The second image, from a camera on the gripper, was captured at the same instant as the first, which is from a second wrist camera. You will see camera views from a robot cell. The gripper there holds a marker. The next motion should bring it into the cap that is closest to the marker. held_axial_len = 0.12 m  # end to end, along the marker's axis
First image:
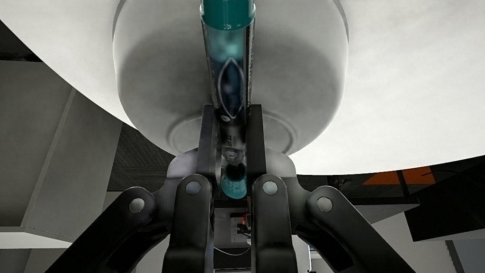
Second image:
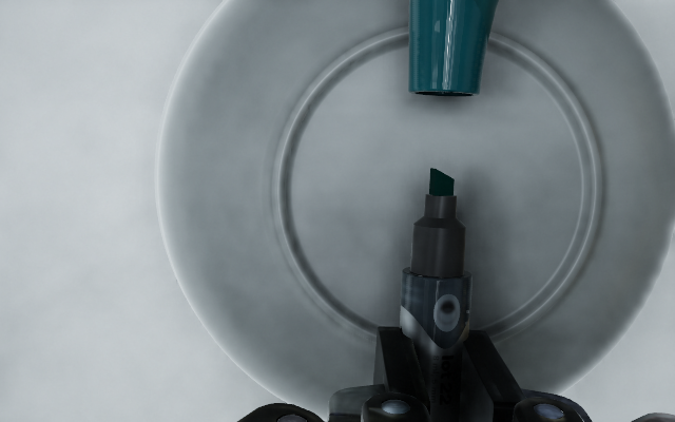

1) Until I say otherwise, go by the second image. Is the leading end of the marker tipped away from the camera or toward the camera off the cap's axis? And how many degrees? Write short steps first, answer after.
Leading end at (439, 168)
30 mm back along its center line: (432, 296)
If it were straight, that would be at (431, 296)
The difference has a component of 0.1 px toward the camera
At about 0.95 px/mm, that's 0.1 / 0.95 = 0.1 mm
Its tail end leans asin(0.1 / 30) = 0° that way
So: 0 degrees
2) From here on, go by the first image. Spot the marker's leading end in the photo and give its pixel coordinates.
(235, 164)
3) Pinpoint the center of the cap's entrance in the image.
(235, 171)
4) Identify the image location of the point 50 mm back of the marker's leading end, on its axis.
(234, 124)
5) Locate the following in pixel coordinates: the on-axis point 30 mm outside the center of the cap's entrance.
(235, 152)
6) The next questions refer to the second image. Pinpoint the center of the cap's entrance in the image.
(443, 93)
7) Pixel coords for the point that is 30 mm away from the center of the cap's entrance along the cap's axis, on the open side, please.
(435, 222)
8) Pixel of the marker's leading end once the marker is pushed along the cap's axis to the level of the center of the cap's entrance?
(443, 93)
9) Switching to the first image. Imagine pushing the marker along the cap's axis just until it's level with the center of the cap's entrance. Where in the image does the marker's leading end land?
(236, 173)
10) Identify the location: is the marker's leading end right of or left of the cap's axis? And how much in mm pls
Right, 0.3 mm
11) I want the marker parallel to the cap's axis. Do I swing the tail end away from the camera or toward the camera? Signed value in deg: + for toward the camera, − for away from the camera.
0
